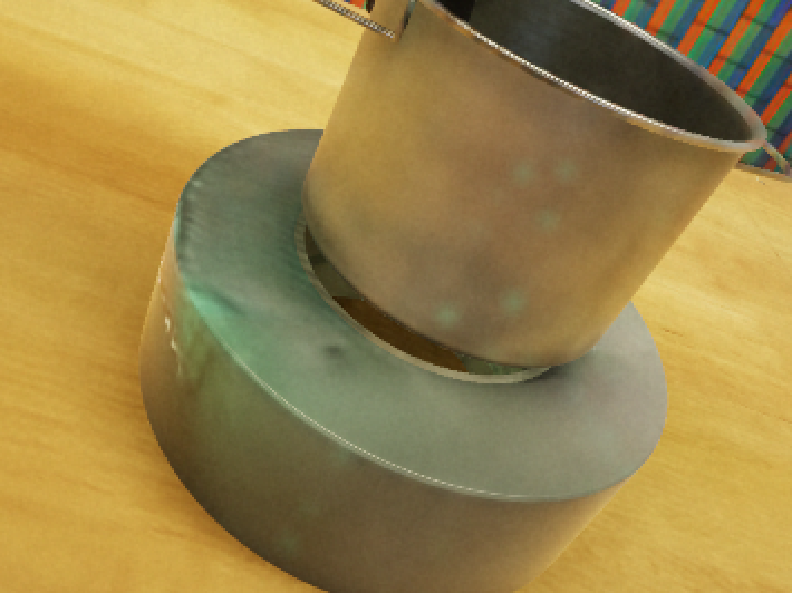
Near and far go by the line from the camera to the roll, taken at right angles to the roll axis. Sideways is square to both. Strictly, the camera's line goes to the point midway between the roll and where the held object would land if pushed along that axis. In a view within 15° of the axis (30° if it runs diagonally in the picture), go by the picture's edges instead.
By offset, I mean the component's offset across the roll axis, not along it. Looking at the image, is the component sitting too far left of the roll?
No
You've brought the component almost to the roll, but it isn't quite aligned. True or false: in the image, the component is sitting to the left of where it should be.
False
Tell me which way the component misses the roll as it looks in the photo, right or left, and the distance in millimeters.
Right, 1.6 millimeters
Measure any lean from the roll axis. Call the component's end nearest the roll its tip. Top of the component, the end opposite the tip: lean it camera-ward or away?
Camera-ward
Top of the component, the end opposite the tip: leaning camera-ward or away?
Away
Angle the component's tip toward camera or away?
away
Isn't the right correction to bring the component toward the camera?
Yes
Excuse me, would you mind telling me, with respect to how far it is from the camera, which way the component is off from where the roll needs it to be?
Too far from the camera
